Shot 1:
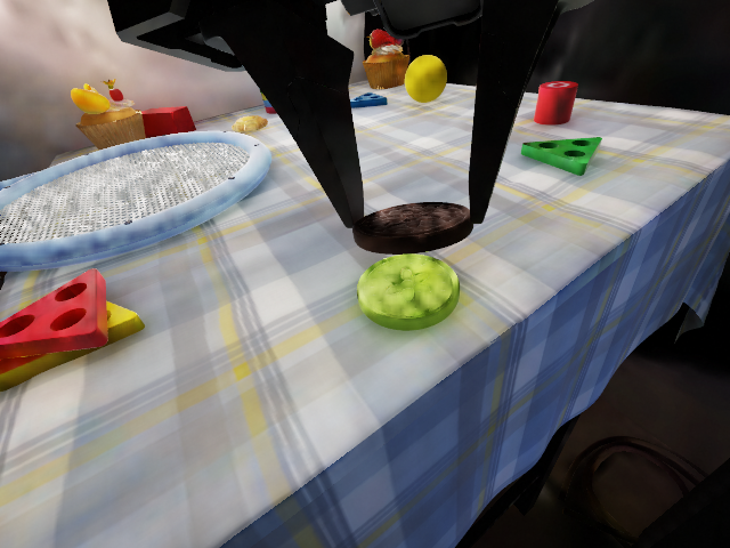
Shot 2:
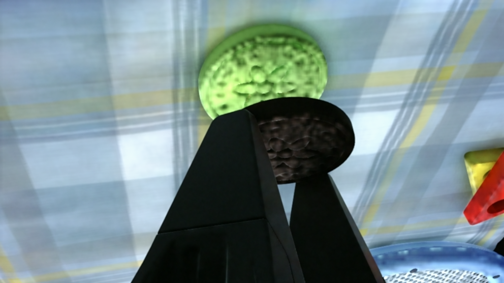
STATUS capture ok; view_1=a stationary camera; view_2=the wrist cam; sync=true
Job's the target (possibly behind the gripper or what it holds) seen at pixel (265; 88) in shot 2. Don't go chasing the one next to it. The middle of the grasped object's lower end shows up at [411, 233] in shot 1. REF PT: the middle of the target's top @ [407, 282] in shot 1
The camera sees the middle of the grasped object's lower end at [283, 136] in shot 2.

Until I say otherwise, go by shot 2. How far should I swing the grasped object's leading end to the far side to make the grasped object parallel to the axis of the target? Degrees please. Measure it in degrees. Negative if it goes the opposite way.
10.7
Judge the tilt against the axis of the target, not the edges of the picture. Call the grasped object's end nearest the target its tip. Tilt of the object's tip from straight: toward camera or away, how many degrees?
Toward, 10.7°
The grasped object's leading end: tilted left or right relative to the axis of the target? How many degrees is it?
right, 7.2 deg
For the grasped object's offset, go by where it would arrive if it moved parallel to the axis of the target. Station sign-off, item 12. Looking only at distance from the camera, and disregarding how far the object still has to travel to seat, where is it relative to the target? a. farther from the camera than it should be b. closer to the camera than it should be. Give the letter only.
b
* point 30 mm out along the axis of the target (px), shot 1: [404, 220]
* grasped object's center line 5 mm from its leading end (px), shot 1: [410, 221]
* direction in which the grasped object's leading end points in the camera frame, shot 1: [0.17, 0.89, 0.43]
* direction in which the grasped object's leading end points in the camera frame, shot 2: [-0.12, -0.86, 0.49]
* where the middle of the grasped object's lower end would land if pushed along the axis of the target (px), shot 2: [264, 80]
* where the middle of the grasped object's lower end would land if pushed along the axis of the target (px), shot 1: [413, 286]
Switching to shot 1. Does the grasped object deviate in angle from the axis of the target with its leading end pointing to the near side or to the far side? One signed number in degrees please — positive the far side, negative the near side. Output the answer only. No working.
-12.0
